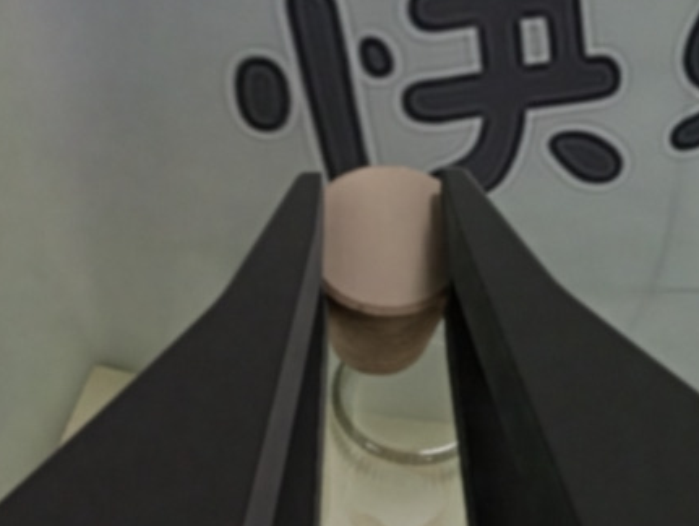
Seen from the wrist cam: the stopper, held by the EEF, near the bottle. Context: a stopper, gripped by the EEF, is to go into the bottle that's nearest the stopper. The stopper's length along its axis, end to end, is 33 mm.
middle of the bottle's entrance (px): (415, 388)
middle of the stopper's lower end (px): (378, 330)
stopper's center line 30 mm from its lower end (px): (386, 245)
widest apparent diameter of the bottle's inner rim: 134 px
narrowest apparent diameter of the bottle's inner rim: 109 px
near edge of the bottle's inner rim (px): (411, 446)
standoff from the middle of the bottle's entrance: 6.6 mm
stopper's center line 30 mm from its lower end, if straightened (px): (385, 208)
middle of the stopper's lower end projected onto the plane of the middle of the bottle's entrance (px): (377, 351)
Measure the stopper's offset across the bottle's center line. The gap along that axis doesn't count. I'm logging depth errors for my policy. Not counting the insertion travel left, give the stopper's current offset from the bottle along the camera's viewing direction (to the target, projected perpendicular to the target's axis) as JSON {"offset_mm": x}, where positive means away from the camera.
{"offset_mm": 6.8}
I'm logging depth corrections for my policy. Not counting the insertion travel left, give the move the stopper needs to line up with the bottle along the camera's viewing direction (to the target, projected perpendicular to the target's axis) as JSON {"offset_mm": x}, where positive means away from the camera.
{"offset_mm": -6.8}
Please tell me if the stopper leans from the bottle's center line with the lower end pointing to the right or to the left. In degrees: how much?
left, 1 deg
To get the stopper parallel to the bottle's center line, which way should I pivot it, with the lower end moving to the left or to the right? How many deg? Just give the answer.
right, 1 deg
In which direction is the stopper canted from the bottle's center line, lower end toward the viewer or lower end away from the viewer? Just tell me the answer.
away
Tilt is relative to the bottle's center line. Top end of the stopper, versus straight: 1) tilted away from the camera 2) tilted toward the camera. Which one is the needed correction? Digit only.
1
